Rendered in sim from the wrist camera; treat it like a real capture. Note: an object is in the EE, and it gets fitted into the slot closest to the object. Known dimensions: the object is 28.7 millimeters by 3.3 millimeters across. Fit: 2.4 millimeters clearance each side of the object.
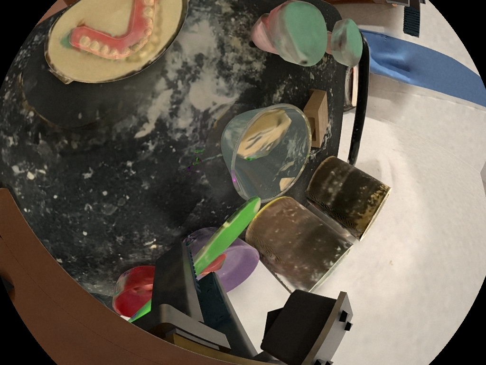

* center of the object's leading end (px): x=259, y=200
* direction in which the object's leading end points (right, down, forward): [0.65, -0.62, 0.44]
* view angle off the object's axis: 64°
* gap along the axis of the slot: 115.5 mm
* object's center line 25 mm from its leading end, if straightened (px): x=243, y=227
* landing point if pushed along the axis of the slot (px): x=302, y=123
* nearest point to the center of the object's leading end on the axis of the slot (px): x=273, y=209

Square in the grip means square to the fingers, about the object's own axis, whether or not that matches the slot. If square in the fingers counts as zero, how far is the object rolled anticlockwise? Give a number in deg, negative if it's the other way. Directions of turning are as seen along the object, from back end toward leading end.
-36

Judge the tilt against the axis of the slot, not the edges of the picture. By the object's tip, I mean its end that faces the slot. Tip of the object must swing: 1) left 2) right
1

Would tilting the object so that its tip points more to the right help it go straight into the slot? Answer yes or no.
no

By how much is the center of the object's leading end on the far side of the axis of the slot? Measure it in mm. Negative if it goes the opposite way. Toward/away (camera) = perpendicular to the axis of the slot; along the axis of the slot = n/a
-1.8

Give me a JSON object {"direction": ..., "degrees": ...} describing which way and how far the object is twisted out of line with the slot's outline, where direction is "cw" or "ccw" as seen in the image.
{"direction": "cw", "degrees": 12}

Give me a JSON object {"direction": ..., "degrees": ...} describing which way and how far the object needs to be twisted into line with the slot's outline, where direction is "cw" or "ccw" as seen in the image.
{"direction": "ccw", "degrees": 12}
